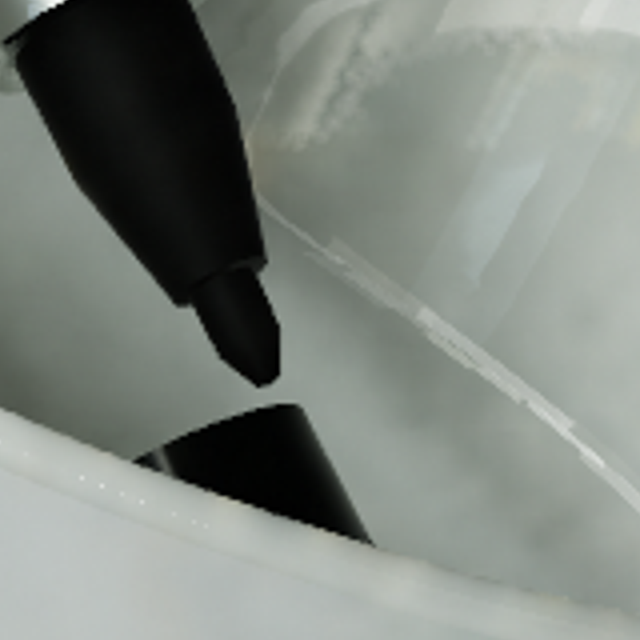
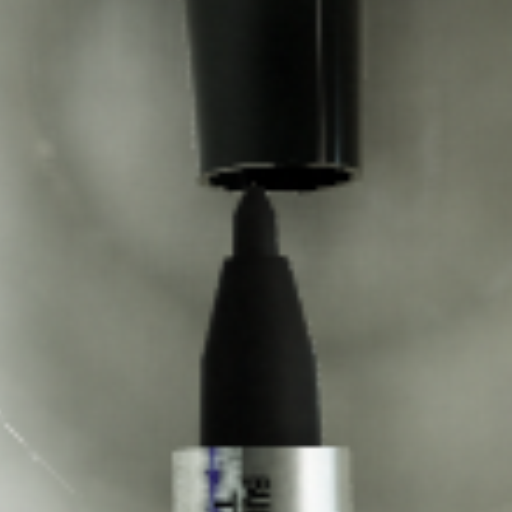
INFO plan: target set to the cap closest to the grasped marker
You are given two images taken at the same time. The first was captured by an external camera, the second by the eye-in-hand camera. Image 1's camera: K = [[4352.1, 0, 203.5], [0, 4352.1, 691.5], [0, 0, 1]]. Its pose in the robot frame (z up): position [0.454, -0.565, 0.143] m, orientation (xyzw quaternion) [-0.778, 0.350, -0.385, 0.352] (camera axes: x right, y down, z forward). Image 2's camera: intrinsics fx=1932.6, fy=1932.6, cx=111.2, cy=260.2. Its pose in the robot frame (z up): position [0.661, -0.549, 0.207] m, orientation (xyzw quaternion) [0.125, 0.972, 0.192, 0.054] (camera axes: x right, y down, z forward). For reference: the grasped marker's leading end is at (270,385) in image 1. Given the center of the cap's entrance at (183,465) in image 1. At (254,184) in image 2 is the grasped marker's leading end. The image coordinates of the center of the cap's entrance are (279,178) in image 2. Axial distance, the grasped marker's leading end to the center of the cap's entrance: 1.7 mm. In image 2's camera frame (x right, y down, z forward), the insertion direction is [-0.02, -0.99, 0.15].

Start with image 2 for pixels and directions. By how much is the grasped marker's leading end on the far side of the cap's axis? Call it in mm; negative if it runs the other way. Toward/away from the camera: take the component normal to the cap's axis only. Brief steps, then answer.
Image 2: leading end at (254,184), cap at (279,178)
Image 1: leading end at (270,385), cap at (183,465)
Let g be the gap along the axis, d the offset away from image 2's camera, and s the offset to the right in image 2
s ≈ -2.3 mm
In image 2 it looks 0.5 mm out along the axis: 0.98 g + 0.19 d = 0.5
In image 1 it looks 6.5 mm across the axis (right is positive): -0.79 d - 0.61 s = 6.5
Solving: g = 1.8 mm, d = -6.5 mm
Final answer: -6.5
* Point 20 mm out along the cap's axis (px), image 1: (42,164)
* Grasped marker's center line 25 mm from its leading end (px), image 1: (90,9)
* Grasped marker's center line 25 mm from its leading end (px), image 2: (261,464)
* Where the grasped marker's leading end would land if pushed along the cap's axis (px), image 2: (253,166)
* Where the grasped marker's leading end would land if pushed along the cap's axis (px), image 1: (282,411)
